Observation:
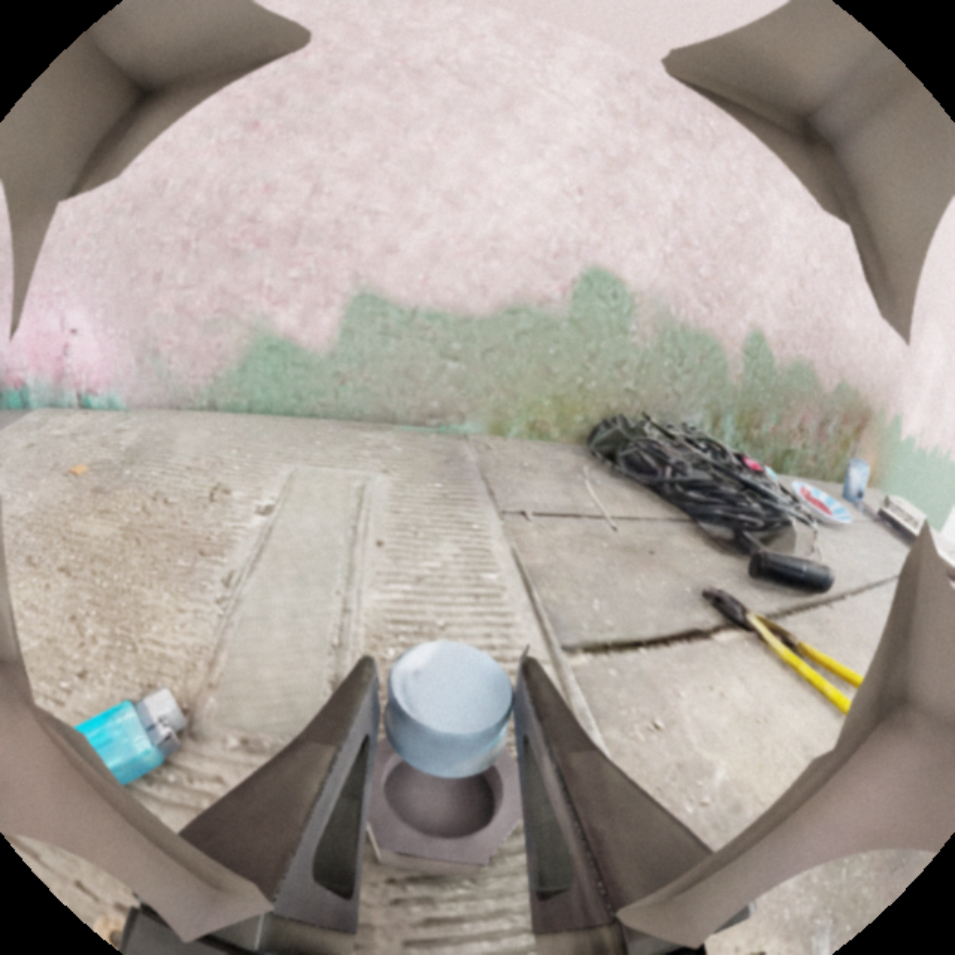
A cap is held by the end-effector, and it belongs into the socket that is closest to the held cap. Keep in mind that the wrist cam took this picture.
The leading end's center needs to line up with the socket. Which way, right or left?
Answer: right
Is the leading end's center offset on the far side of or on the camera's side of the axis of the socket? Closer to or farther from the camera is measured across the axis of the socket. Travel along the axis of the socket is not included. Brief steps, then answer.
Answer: Leading end at [445, 725], socket at [443, 785]
Gap along the axis ≈ 19.4 mm
Pushed straight in, it lands at [438, 753]
Its miss has a component of 29.3 px away from the camera
Scale that way ≈ 2.81 px/mm
Offset = 29.3 / 2.81 = 10.4 mm
Final answer: far side
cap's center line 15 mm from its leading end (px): [453, 695]
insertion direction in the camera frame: [-0.17, 0.89, 0.42]
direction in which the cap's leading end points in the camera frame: [-0.19, 0.90, 0.40]
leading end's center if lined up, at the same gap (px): [451, 760]
